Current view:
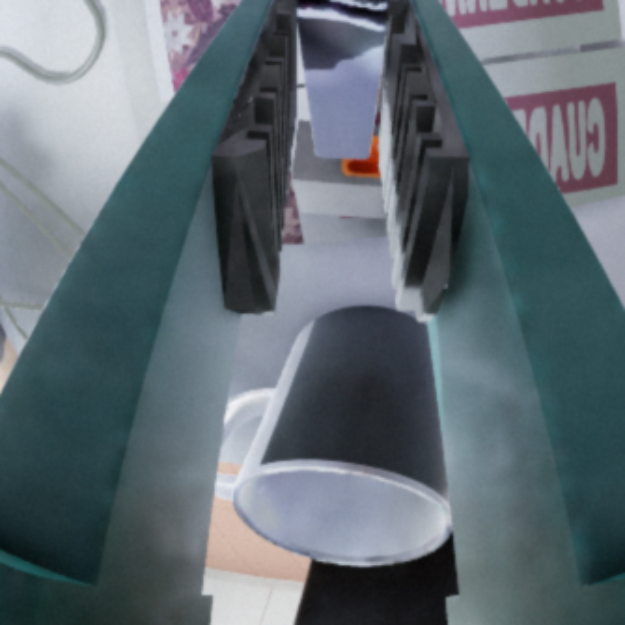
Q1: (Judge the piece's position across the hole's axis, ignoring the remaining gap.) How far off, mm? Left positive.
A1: 10.7 mm

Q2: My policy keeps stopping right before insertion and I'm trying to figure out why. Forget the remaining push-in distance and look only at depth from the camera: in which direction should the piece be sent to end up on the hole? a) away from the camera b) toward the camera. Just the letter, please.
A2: a
